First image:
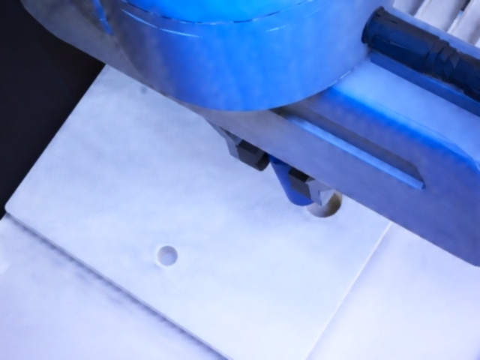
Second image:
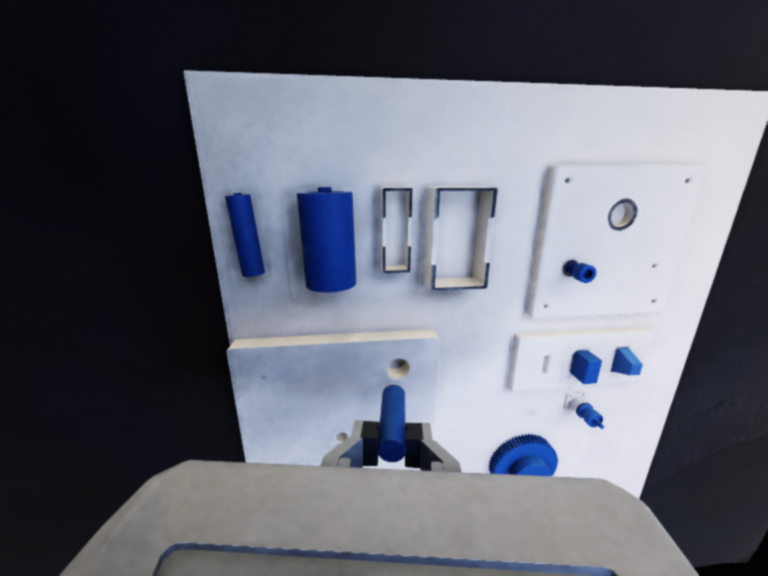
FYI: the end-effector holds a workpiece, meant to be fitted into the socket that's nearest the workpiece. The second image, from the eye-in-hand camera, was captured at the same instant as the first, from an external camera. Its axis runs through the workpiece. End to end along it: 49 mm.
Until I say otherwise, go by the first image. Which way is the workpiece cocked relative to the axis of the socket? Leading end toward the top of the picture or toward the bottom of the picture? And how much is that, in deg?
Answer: 4.8° down
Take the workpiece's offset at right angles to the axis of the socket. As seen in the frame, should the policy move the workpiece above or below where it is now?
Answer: Above
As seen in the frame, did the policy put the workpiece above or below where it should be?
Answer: Below
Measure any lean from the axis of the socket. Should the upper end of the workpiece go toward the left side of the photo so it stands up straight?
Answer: No
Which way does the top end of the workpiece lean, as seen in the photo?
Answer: Left
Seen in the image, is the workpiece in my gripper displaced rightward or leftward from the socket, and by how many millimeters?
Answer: Leftward, 8.4 mm
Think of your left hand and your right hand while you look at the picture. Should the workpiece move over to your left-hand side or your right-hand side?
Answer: It should move over to the right-hand side.
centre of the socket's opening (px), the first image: [322, 198]
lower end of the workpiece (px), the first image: [303, 188]
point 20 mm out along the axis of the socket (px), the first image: [323, 186]
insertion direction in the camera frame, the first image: [0.05, 0.27, 0.96]
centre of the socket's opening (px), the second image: [398, 368]
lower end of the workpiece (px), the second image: [393, 394]
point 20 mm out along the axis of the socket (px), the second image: [402, 384]
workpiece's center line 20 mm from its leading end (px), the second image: [393, 414]
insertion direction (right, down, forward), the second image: [-0.12, -0.32, 0.94]
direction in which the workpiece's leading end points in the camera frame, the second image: [0.05, -0.33, 0.94]
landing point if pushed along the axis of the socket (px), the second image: [389, 375]
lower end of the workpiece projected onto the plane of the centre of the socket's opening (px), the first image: [303, 201]
